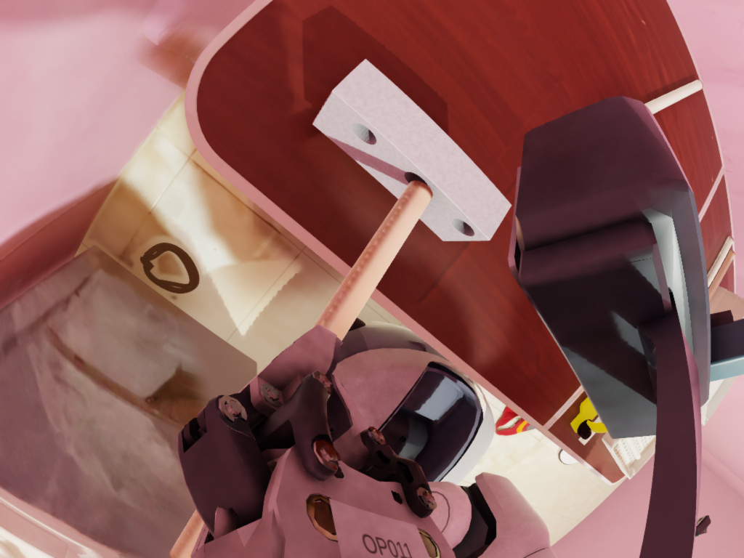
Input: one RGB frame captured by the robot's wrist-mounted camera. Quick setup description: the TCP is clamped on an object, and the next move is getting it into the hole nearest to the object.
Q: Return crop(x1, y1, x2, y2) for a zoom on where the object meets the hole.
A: crop(350, 140, 460, 250)
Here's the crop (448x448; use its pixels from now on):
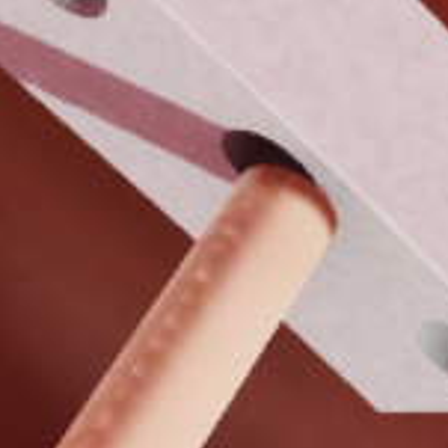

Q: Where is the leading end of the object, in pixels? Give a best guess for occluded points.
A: (288, 204)

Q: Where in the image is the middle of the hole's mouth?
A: (270, 170)

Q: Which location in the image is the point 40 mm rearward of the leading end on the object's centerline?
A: (146, 420)

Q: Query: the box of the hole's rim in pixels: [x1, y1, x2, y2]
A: [221, 129, 321, 211]

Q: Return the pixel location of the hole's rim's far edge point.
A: (256, 190)

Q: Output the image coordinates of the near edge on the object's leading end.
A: (307, 179)

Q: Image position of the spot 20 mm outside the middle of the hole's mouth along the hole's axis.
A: (190, 275)

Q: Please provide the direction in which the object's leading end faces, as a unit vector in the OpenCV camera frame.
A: [0.51, -0.80, 0.31]

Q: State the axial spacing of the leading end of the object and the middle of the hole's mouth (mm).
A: 3 mm

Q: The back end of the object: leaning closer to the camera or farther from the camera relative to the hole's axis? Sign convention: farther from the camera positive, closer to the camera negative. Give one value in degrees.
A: -10

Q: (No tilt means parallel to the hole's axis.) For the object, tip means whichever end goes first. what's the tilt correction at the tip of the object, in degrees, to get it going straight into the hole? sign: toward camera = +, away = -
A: +10°

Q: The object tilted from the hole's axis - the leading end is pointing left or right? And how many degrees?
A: Left, 3°

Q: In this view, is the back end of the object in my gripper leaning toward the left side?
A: No

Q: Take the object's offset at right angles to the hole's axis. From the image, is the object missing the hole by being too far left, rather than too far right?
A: No

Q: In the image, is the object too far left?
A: No

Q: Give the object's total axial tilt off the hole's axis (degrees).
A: 10°
